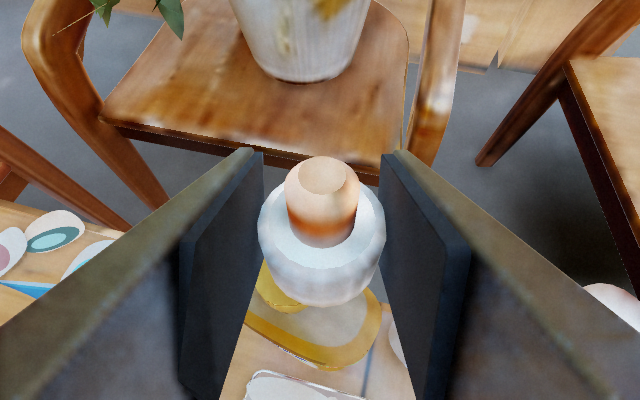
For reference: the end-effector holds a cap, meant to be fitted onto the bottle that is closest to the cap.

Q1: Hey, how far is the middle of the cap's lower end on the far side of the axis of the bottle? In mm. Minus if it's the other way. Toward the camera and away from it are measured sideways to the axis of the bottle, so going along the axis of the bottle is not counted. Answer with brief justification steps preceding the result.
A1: Bottom at (322, 251), bottle at (286, 270)
Gap along the axis ≈ 31.7 mm
Pushed straight on, it lands at (322, 279)
Its miss has a component of 16.6 px towards the camera
Scale that way ≈ 2.7 px/mm
Offset = 16.6 / 2.7 = 6.1 mm
So: -6.1
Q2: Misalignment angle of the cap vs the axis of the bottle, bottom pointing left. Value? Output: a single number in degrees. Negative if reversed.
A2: 2
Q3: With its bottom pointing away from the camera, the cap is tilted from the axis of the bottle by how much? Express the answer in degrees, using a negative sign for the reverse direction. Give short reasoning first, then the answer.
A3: Bottom at (322, 251)
30 mm back along its center line: (322, 192)
If it were straight, that would be at (321, 204)
The difference has a component of 11.8 px away from the camera
At about 4.35 px/mm, that's 11.8 / 4.35 = 2.7 mm
Its top leans asin(2.7 / 30) = 5° that way, so its bottom points towards the camera
So: -5
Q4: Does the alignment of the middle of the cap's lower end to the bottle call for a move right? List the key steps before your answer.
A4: Bottom at (322, 251), bottle at (286, 270)
Gap along the axis ≈ 31.7 mm
Pushed straight on, it lands at (322, 279)
Its miss has a component of 33.6 px right
Scale that way ≈ 2.75 px/mm
Offset = 33.6 / 2.75 = 12.2 mm
So: no
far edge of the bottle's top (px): (281, 239)
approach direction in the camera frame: [0.01, 0.46, 0.89]
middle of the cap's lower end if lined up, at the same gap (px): (275, 240)
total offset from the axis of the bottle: 13.7 mm
